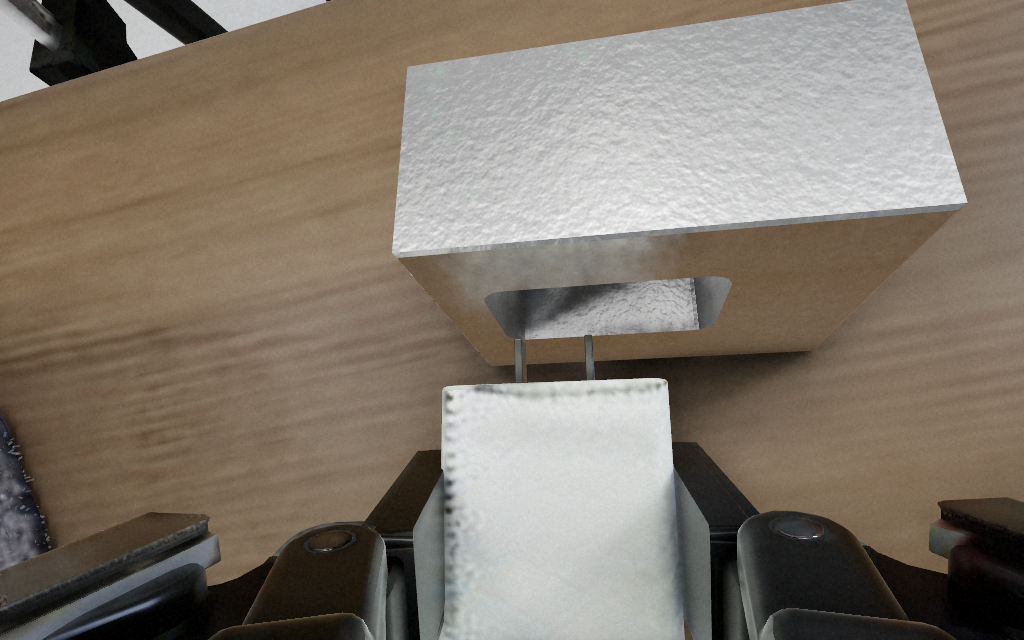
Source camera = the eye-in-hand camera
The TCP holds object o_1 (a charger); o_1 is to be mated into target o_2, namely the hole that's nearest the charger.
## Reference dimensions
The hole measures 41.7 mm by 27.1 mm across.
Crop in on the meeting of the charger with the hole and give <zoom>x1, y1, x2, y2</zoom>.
<zoom>240, 50, 830, 640</zoom>
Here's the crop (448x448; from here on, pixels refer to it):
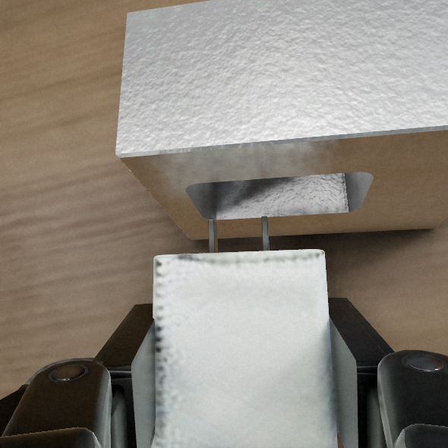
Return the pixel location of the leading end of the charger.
(238, 219)
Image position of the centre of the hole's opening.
(277, 199)
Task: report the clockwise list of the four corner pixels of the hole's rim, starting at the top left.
(181, 184), (376, 170), (359, 212), (204, 220)
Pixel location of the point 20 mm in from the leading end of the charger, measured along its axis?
(241, 303)
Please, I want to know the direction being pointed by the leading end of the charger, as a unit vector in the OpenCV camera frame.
[-0.02, -0.98, 0.21]
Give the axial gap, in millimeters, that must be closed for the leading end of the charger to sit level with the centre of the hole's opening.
4.9 mm
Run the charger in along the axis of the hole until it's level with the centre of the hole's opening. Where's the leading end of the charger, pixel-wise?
(238, 200)
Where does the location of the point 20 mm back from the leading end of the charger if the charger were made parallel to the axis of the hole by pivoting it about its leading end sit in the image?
(240, 303)
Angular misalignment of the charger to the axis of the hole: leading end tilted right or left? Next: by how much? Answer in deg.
Left, 0.3°
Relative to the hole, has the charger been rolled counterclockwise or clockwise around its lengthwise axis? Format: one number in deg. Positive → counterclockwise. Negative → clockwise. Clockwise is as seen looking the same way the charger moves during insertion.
-1.2
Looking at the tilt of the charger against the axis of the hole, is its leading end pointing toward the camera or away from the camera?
Toward
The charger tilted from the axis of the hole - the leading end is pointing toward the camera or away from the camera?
Toward
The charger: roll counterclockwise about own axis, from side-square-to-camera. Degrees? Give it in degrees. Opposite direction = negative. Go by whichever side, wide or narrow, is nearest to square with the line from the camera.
5.3
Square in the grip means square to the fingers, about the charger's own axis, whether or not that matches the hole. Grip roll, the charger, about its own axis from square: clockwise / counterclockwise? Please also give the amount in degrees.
Counterclockwise, 5.7°
